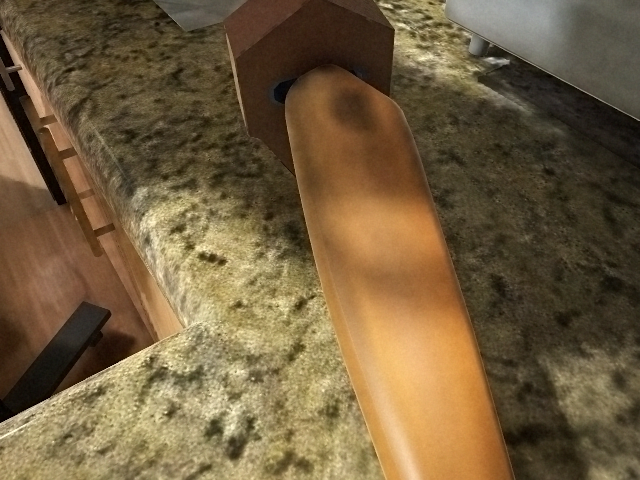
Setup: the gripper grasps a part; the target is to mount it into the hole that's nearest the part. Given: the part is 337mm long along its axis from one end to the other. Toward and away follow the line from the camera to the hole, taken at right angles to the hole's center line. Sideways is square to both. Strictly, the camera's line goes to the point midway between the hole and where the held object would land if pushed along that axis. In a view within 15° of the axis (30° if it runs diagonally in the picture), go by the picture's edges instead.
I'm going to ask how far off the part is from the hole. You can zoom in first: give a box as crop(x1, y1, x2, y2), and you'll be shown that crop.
crop(210, 50, 510, 350)
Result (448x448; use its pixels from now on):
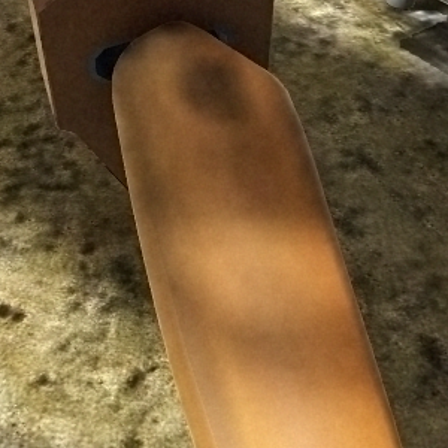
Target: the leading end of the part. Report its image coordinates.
(172, 39)
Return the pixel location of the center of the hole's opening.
(162, 54)
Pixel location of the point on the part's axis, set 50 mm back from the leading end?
(210, 164)
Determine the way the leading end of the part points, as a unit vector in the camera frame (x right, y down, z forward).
[-0.13, -0.69, 0.71]
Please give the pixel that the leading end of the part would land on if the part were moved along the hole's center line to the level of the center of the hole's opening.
(171, 36)
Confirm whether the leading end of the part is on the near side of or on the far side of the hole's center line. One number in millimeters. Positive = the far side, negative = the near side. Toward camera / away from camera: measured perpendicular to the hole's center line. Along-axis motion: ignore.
-3
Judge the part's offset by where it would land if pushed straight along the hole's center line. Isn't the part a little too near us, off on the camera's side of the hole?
Yes
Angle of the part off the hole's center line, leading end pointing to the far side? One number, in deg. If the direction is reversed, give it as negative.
7
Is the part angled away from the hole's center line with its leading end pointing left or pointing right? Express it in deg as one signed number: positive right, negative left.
5
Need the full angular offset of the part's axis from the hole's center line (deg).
8°
